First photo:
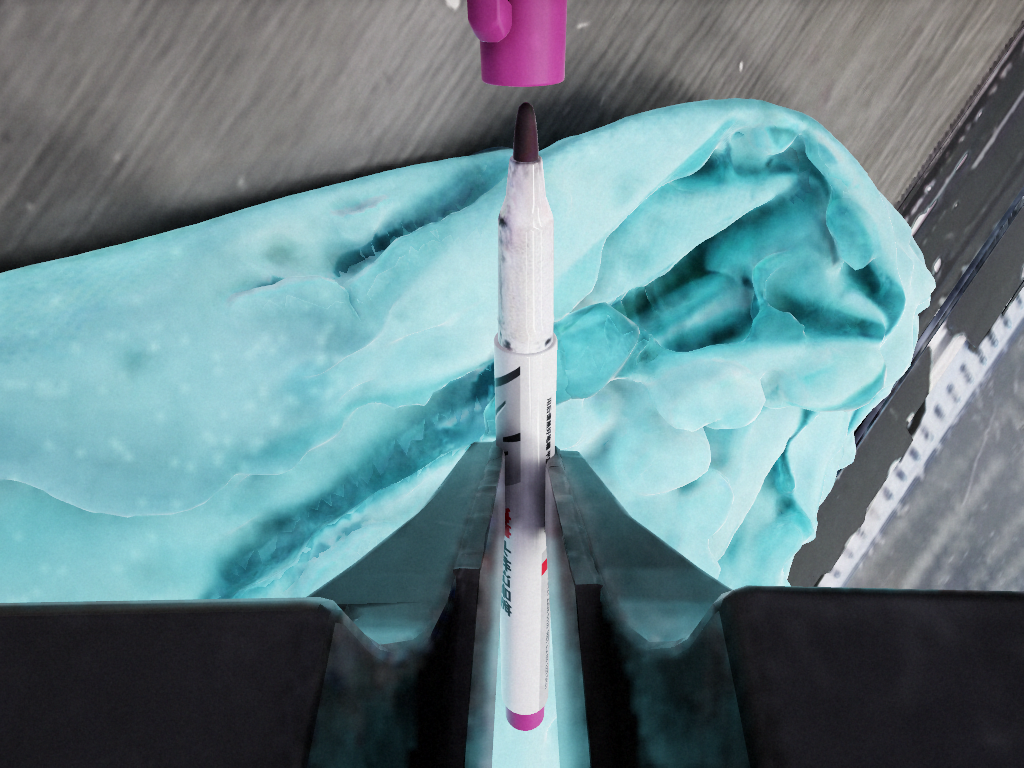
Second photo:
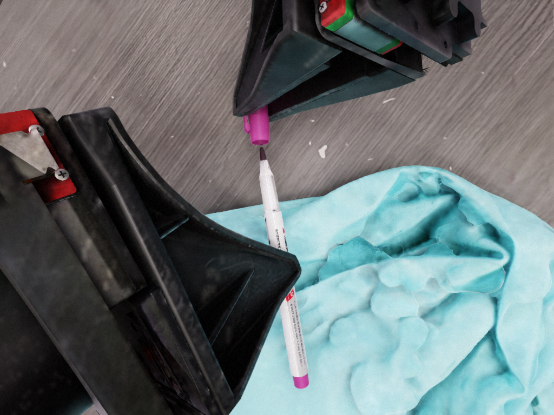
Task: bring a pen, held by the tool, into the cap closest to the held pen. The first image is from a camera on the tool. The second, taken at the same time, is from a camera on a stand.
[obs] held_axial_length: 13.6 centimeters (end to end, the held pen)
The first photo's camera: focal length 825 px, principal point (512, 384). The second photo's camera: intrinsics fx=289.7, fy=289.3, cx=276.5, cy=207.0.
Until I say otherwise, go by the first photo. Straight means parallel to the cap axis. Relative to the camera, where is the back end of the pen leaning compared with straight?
Away from the camera
